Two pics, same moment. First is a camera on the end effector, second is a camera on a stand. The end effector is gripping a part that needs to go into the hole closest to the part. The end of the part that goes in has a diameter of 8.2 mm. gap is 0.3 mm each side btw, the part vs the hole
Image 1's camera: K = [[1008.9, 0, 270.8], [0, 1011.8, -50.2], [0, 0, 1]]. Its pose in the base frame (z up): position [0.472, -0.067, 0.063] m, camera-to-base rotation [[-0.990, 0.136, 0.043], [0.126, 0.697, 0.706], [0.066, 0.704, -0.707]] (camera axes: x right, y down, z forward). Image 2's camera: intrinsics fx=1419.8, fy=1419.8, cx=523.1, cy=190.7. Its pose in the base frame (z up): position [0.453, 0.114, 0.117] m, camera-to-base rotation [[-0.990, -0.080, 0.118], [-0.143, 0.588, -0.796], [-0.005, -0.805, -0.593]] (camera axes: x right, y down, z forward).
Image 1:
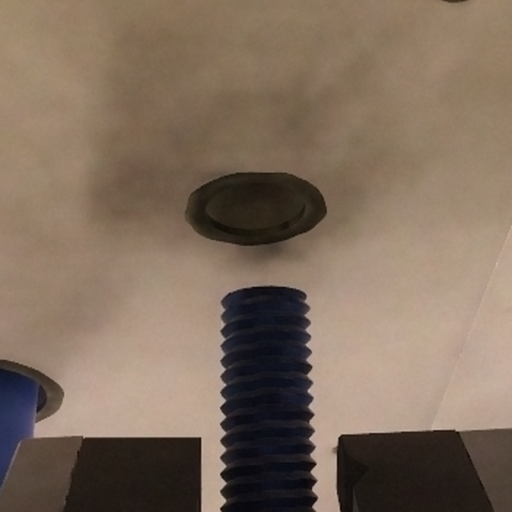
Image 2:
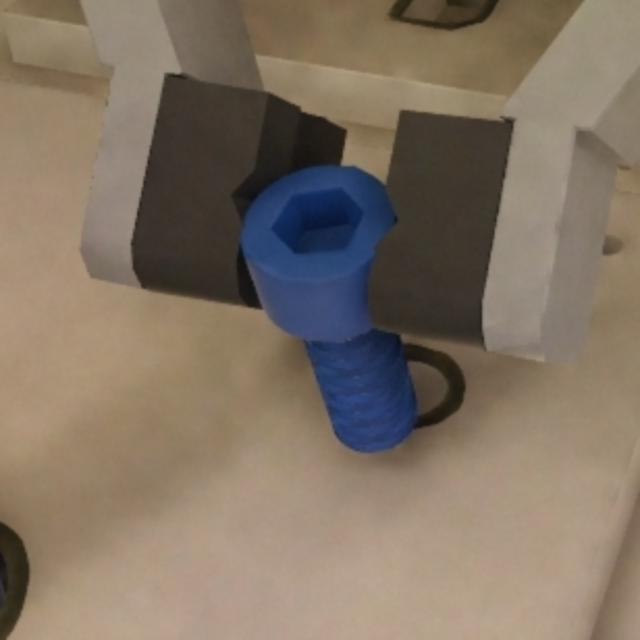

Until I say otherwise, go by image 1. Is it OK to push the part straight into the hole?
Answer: No. Swing the part's tail end 2 degrees right and 11 degrees closer to the camera, pivoting on its leading end. Shift the part 9 mm closer to the camera. Then push it straight in.

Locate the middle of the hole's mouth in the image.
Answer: x=255, y=210

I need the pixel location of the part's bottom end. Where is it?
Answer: x=265, y=298

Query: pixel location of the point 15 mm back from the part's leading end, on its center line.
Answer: x=270, y=481

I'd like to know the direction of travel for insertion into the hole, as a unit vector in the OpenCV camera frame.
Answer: [-0.07, -0.70, 0.71]

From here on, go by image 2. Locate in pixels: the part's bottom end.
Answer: x=376, y=419

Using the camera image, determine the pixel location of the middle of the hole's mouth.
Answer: x=403, y=386

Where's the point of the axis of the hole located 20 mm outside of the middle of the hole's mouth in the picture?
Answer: x=391, y=230

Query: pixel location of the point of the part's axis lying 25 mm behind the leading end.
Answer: x=326, y=246

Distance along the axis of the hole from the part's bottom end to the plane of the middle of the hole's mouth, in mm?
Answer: 4 mm

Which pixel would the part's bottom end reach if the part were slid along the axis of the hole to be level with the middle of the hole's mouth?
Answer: x=379, y=449

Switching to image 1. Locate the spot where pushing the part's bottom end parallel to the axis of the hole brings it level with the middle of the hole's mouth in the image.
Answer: x=262, y=258

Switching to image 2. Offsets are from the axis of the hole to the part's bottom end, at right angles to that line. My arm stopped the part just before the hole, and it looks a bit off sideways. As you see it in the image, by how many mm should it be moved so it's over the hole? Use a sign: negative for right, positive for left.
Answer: -3 mm

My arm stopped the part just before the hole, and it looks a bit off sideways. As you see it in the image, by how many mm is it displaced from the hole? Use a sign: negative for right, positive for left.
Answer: +3 mm
